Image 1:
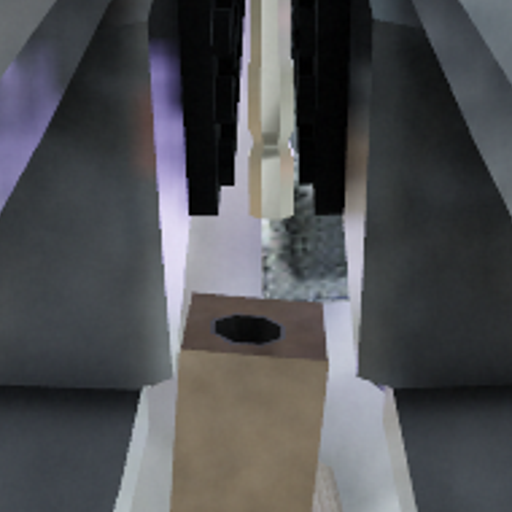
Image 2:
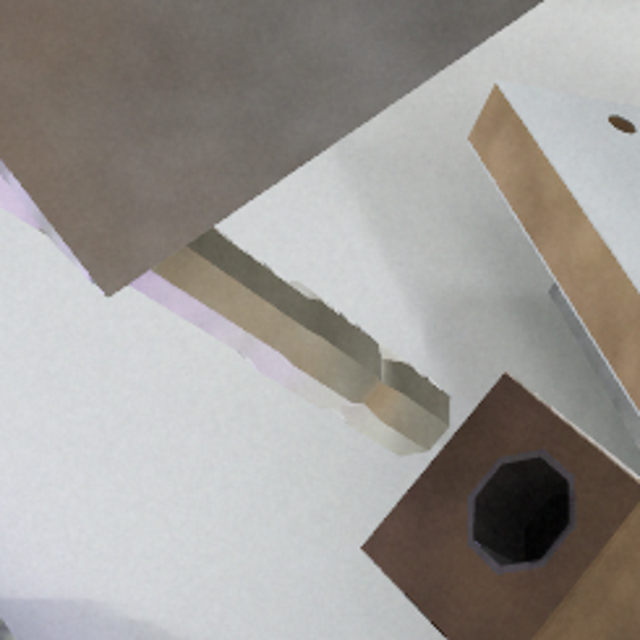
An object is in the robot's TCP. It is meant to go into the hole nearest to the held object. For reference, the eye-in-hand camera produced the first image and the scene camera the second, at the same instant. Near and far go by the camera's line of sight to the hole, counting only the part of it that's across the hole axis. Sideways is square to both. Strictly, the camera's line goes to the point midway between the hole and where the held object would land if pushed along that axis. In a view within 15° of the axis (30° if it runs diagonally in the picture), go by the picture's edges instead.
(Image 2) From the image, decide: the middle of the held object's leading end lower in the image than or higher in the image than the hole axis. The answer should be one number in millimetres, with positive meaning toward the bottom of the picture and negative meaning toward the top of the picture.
-1.8
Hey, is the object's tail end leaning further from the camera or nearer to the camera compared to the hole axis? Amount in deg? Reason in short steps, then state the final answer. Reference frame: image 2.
Leading end at (415, 417)
30 mm back along its center line: (186, 263)
If it were straight, that would be at (154, 249)
The difference has a component of 32.5 px nearer to the camera
At about 11.5 px/mm, that's 32.5 / 11.5 = 2.8 mm
Its tail end leans asin(2.8 / 30) = 5° that way, so its leading end points further from the camera
So: nearer, 5 degrees
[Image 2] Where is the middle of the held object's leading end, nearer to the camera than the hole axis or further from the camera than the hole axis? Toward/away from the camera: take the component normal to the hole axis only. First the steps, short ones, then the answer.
Image 2: leading end at (415, 417), hole at (520, 510)
Image 1: leading end at (271, 212), hole at (247, 329)
Let g be the gap along the axis, d the offset away from image 2's camera, and s the offset downward in image 2
s ≈ -1.8 mm
In image 2 it looks 10.8 mm out along the axis: 0.52 g + 0.85 d + 0.01 s = 10.8
In image 1 it looks 15.9 mm out along the axis: 0.91 g + 0.06 d + 0.41 s = 15.9
Solving: g = 18.2 mm, d = 1.6 mm
So: further
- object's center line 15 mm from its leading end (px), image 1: (270, 103)
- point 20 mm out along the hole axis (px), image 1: (259, 194)
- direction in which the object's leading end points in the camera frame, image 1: [0.01, 0.99, 0.17]
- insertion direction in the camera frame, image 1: [-0.09, 0.99, 0.15]
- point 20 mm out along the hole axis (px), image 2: (402, 438)
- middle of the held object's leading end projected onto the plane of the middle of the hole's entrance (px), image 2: (519, 484)
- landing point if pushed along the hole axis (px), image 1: (260, 335)
